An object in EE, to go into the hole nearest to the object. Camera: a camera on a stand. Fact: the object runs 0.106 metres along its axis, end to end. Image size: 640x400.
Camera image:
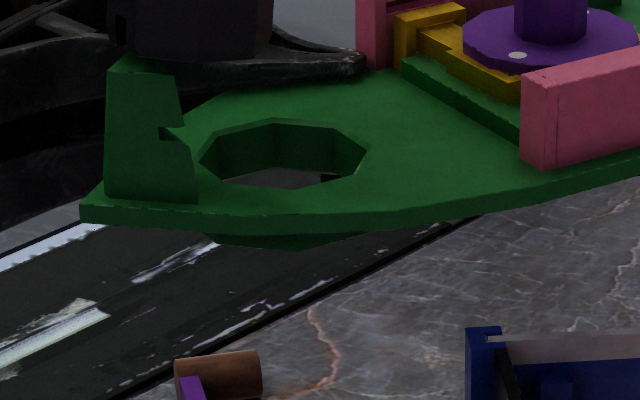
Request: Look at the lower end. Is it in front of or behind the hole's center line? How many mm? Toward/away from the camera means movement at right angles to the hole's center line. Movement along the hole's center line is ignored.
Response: 13.3 mm in front

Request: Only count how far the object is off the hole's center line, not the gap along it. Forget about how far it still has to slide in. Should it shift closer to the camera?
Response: No

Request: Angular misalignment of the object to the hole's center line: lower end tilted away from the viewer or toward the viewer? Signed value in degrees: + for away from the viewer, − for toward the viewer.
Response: -8.6

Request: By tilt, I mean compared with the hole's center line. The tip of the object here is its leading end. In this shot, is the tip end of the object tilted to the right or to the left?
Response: It's tilted to the left.

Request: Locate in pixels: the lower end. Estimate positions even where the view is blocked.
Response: (188, 45)

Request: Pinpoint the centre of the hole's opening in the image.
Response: (284, 152)

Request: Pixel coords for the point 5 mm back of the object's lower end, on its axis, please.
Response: (189, 27)

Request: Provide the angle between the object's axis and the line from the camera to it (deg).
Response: 77.3

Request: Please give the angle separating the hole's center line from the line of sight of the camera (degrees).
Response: 65.6

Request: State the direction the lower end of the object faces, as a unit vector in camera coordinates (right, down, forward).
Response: [-0.07, 0.95, 0.29]

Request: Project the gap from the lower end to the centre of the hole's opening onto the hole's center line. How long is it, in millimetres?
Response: 38.7 mm

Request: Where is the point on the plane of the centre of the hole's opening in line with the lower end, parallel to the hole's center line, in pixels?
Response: (196, 176)

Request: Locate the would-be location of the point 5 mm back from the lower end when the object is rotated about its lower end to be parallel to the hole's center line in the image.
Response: (187, 28)
